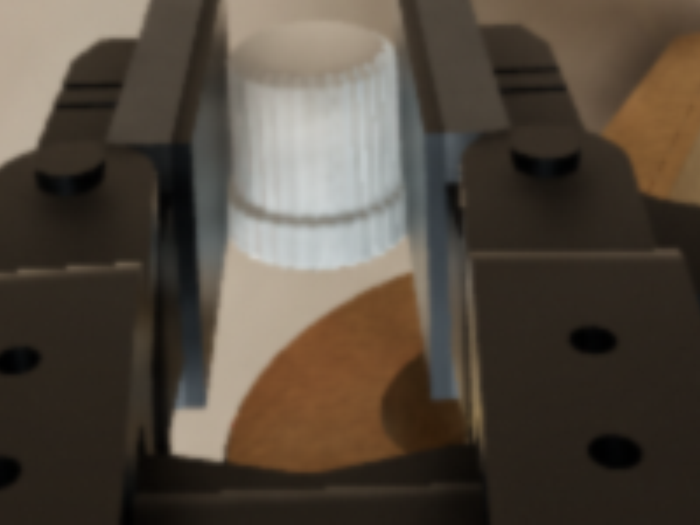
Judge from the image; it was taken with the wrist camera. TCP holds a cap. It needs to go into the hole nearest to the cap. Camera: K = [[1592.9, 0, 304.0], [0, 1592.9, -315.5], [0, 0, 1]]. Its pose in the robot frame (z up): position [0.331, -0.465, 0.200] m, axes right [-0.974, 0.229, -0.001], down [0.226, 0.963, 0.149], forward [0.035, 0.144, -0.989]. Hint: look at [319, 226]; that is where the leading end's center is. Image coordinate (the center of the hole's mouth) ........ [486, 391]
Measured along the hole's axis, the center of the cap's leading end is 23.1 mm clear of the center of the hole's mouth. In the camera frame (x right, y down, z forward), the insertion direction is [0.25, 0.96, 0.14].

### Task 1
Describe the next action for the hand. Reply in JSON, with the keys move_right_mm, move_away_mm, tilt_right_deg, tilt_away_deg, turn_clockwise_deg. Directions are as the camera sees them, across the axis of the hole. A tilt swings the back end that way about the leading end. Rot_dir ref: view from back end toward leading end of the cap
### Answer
{"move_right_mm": 11.8, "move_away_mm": 3.0, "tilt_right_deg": -12, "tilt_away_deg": 0, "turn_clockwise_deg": 0}
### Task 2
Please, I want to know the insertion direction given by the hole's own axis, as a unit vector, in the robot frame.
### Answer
[-0.02, 1.00, 0.00]
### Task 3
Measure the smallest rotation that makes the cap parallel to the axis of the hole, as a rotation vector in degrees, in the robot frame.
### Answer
[-1, 0, 12]
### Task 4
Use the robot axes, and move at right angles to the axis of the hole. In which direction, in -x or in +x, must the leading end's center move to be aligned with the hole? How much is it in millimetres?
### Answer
-x, 11.5 mm
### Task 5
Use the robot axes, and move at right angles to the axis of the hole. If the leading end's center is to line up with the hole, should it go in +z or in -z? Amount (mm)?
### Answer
-z, 3.9 mm
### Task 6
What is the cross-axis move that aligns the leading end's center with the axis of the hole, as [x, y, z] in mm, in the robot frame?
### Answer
[-11.5, -0.2, -3.9]
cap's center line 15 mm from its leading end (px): [313, 77]
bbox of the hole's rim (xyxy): [380, 325, 593, 465]
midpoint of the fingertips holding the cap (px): [312, 106]
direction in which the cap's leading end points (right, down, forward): [0.04, 0.99, 0.14]
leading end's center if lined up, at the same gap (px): [432, 180]
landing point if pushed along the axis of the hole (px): [377, 441]
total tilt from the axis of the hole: 12.2°
